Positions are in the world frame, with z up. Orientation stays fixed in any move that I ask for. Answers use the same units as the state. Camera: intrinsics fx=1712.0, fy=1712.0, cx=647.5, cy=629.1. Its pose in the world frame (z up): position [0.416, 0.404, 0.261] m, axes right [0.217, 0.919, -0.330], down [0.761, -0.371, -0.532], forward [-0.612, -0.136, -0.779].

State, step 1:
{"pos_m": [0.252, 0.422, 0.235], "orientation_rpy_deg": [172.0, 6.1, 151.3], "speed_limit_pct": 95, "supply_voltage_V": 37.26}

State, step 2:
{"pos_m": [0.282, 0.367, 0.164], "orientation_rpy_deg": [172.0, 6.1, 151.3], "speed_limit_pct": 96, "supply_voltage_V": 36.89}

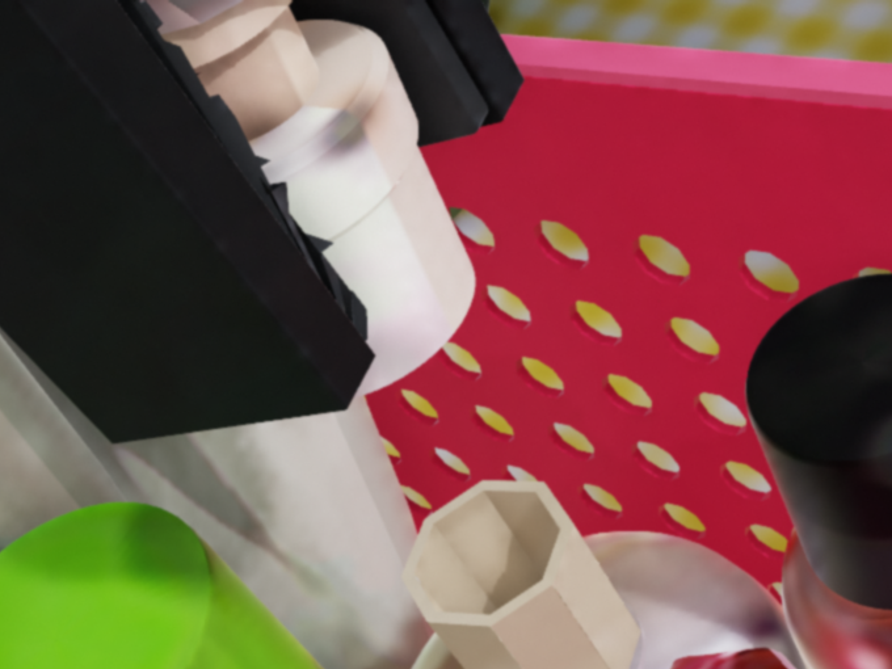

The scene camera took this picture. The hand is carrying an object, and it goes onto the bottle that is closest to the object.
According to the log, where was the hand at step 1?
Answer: [0.252, 0.422, 0.235]
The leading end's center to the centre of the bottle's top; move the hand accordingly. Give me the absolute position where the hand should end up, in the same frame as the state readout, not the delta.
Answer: [0.292, 0.367, 0.137]
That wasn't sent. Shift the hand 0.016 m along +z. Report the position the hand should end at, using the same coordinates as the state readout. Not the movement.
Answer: [0.282, 0.367, 0.180]
